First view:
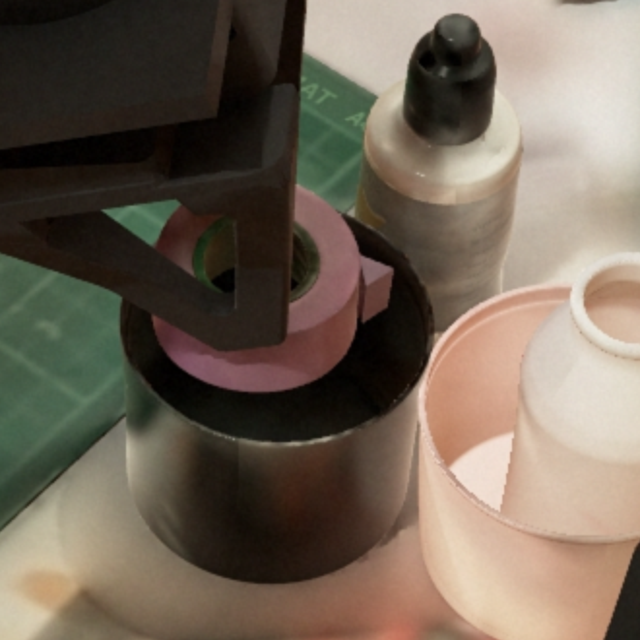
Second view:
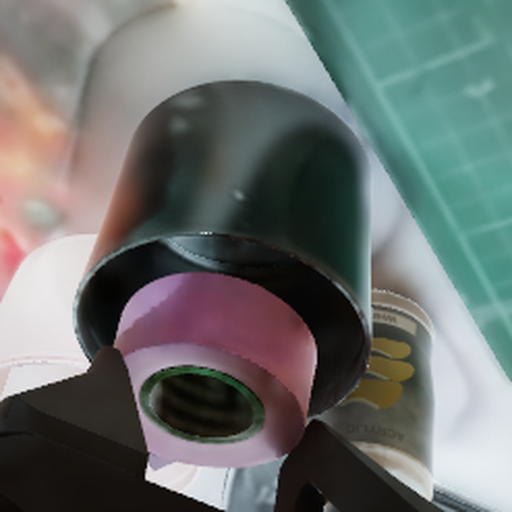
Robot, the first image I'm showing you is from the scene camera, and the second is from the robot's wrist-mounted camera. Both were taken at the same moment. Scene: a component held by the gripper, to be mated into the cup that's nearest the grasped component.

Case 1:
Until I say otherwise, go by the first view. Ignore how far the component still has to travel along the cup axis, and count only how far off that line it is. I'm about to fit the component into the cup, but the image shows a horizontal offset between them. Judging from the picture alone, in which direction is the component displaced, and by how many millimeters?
Left, 4.9 mm.
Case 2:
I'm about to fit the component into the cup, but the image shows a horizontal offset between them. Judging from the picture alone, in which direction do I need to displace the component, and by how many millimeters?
Right, 4.9 mm.
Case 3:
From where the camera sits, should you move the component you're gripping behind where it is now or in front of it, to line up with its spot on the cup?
Behind
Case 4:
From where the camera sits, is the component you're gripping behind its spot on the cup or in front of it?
In front
